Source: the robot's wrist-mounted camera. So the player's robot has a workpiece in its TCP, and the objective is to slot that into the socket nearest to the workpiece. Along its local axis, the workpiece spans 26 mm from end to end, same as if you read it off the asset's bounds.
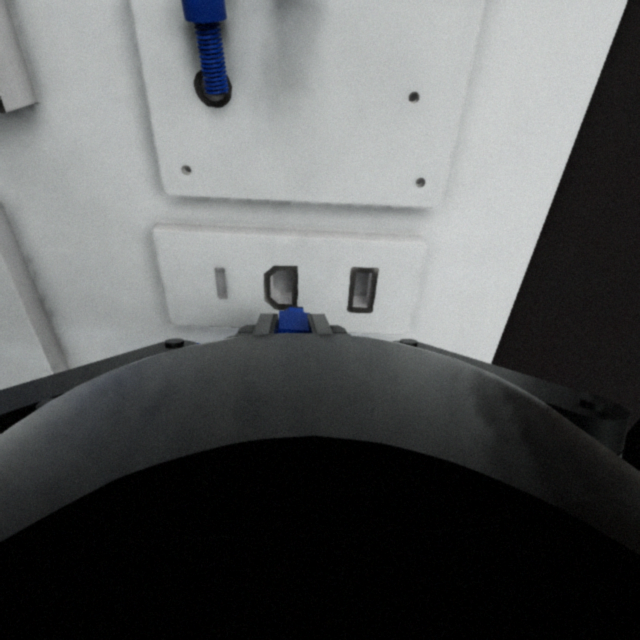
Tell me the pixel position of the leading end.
(292, 323)

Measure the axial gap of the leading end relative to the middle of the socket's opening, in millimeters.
21.0

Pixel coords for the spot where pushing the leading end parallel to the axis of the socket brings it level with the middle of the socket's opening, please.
(295, 296)

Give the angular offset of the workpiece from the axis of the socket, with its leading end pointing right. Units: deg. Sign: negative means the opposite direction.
-3

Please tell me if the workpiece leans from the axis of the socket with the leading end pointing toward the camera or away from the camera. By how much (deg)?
11 deg away

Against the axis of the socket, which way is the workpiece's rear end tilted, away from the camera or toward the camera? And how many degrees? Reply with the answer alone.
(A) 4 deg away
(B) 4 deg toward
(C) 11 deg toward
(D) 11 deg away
C

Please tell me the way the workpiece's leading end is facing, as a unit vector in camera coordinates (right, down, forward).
[-0.06, -0.43, 0.90]

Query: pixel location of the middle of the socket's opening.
(281, 288)

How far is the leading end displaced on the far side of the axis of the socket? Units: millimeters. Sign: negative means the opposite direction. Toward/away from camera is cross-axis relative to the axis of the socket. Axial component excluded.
3.6

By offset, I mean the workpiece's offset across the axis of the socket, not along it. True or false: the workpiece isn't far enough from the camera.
False
